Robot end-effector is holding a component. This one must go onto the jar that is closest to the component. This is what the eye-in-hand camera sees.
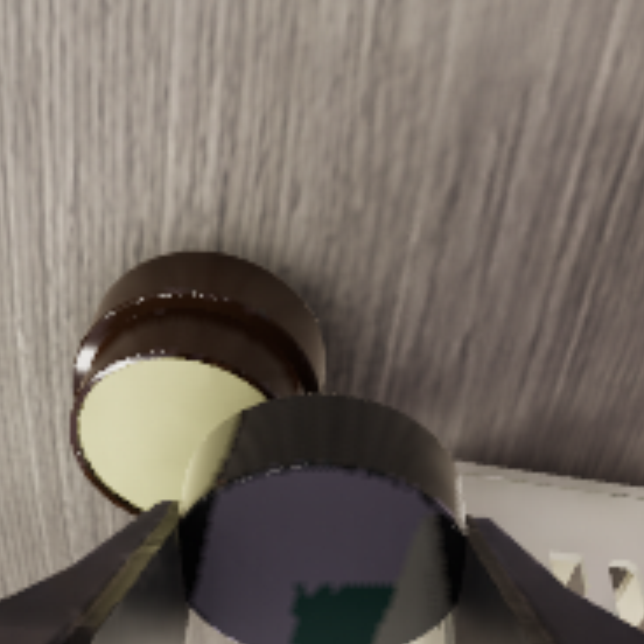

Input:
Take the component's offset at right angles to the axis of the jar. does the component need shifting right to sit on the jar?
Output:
no
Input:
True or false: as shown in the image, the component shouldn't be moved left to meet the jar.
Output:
False
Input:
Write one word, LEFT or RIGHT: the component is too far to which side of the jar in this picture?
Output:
RIGHT
